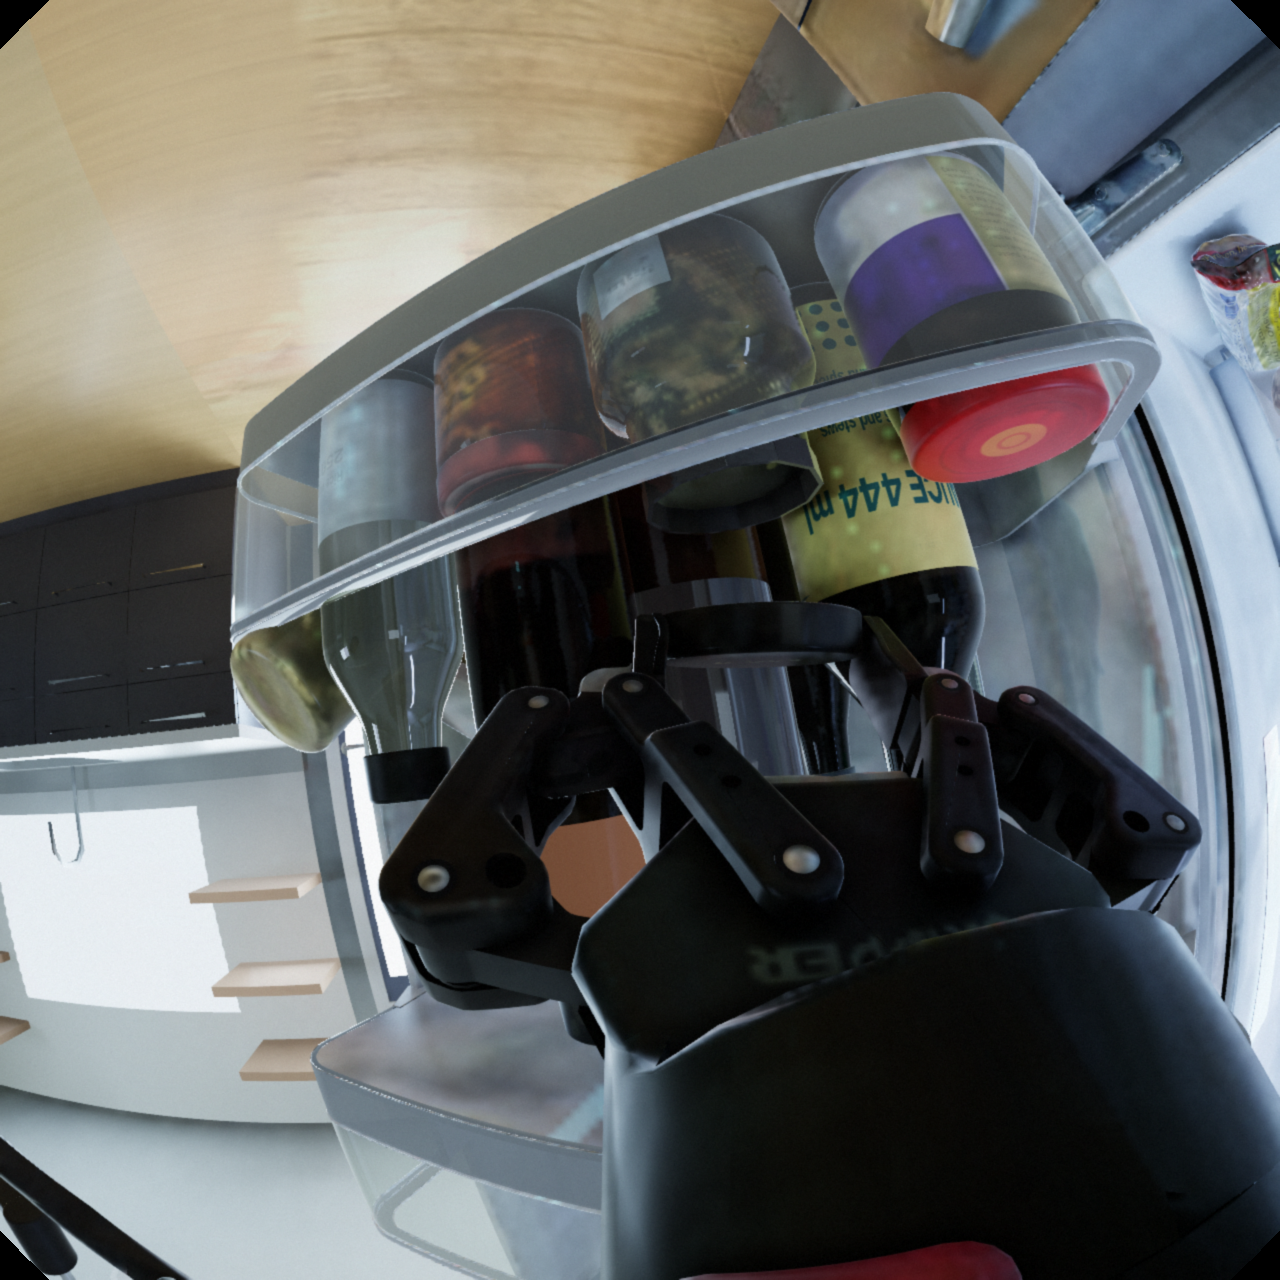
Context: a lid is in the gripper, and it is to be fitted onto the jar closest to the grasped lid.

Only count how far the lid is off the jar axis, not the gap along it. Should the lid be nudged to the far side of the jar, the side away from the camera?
No
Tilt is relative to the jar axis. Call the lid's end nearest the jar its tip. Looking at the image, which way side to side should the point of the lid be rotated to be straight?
Left
